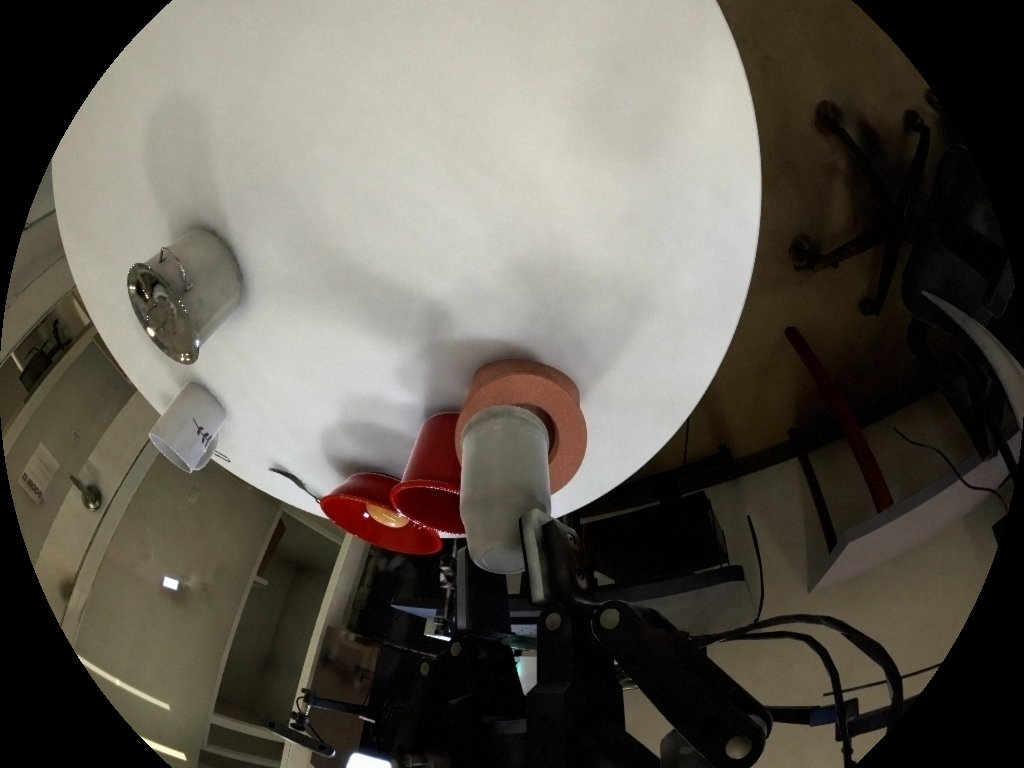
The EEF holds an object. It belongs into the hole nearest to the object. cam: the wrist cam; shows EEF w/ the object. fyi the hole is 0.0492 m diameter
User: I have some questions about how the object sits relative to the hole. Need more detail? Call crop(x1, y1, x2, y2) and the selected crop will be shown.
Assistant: crop(420, 330, 700, 610)
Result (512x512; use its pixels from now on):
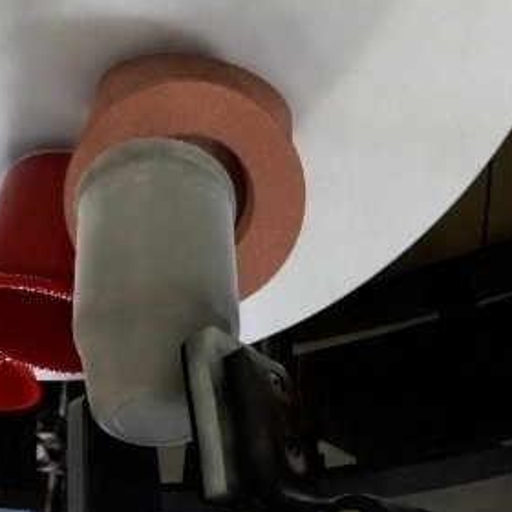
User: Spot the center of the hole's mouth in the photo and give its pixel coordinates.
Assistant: (186, 202)
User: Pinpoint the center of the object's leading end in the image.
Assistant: (155, 202)
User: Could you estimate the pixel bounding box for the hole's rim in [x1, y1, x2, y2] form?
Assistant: [116, 133, 254, 268]
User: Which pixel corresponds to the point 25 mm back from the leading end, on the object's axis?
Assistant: (155, 263)
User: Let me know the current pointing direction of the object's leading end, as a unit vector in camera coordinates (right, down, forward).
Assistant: [-0.02, -0.50, 0.87]
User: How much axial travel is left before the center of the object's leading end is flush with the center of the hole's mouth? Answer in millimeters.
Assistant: Unclear from nearly end-on: about 29 to 53 mm. A look from the side would help.
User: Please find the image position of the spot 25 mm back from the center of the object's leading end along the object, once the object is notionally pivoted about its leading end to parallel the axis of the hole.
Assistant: (156, 222)
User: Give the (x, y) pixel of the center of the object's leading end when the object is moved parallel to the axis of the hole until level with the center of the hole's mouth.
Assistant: (153, 178)
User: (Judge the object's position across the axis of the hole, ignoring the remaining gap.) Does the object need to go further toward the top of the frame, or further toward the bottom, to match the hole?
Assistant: Further toward the bottom
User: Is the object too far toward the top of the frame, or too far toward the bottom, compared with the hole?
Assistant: Too far toward the top
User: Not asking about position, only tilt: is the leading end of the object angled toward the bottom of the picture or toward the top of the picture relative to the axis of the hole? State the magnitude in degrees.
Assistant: 27° up
